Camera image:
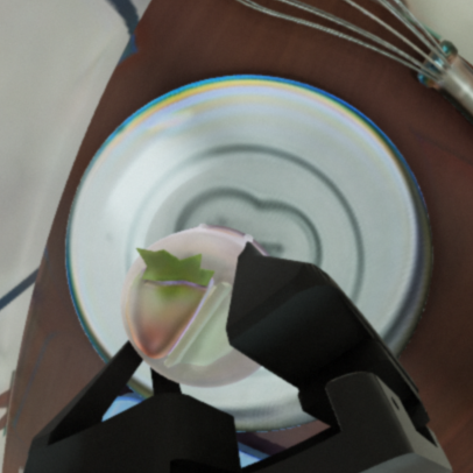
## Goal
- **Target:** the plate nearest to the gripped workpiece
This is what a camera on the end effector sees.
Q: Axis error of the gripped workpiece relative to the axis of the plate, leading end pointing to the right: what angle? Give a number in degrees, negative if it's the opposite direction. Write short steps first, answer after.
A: Leading end at [212, 293]
30 mm back along its center line: [196, 317]
If it were straight, that would be at [199, 320]
The difference has a component of 3.7 px to the left
At about 2.54 px/mm, that's 3.7 / 2.54 = 1.5 mm
Its tail end leans asin(1.5 / 30) = 3° that way, so its leading end points to the right
=> 3
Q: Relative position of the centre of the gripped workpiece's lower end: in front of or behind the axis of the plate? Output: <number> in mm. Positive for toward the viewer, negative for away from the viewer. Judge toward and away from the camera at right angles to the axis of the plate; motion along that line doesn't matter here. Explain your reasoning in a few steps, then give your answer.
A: Leading end at [212, 293], plate at [241, 285]
Gap along the axis ≈ 7.1 mm
Pushed straight in, it lands at [215, 288]
Its miss has a component of 11.8 px away from the viewer
Scale that way ≈ 1.87 px/mm
Offset = 11.8 / 1.87 = 6.3 mm
=> -6.3
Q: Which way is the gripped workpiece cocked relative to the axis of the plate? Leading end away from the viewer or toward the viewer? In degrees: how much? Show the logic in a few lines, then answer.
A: Leading end at [212, 293]
30 mm back along its center line: [196, 317]
If it were straight, that would be at [199, 320]
The difference has a component of 1.5 px toward the viewer
At about 2.21 px/mm, that's 1.5 / 2.21 = 0.7 mm
Its tail end leans asin(0.7 / 30) = 1° that way, so its leading end points away from the viewer
=> 1° away
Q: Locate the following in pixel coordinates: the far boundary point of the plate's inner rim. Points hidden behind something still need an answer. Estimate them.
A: [185, 418]
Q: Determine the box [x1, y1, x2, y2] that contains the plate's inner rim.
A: [68, 79, 429, 429]
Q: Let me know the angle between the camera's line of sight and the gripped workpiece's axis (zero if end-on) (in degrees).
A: 23
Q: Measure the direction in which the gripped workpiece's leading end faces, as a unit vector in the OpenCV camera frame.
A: [0.28, -0.09, 0.96]
